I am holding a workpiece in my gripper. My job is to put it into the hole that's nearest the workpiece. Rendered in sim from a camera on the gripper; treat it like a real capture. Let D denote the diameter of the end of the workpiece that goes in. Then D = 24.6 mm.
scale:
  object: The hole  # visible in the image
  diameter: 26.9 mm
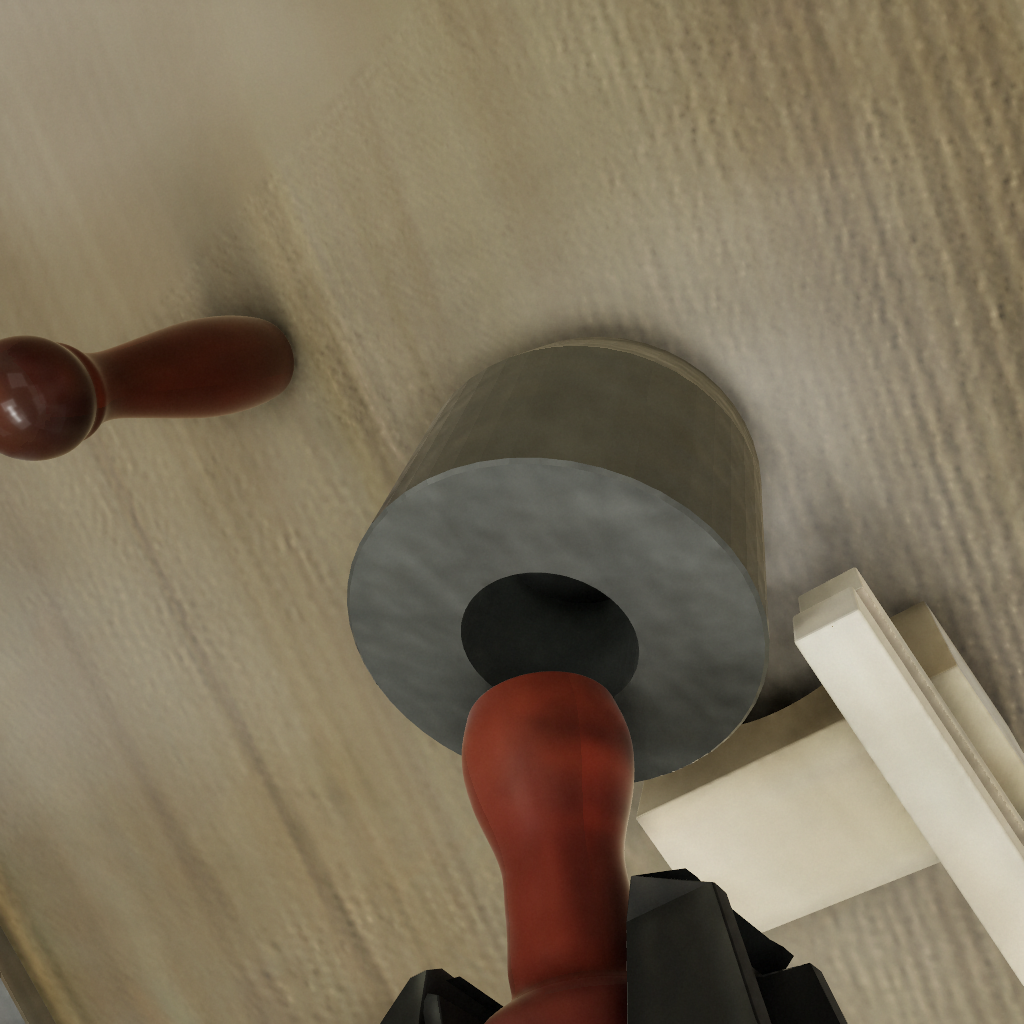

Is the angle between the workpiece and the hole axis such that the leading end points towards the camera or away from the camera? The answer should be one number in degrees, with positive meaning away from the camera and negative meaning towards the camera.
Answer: -5
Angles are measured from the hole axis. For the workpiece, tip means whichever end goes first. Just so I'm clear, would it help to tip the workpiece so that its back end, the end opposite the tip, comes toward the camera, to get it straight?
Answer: Yes
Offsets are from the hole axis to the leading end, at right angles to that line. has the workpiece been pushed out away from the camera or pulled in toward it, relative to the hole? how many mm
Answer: pushed out away from the camera, 9.0 mm
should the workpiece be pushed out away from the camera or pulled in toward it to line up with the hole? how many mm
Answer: pulled in toward the camera, 9.0 mm
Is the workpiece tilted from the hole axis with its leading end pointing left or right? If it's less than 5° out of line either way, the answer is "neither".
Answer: Left
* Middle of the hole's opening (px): (548,645)
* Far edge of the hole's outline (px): (533,706)
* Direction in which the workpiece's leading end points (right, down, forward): [-0.10, -0.66, 0.75]
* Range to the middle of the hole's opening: 13.4 cm
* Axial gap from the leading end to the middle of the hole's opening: 5.7 mm
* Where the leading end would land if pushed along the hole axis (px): (547,689)
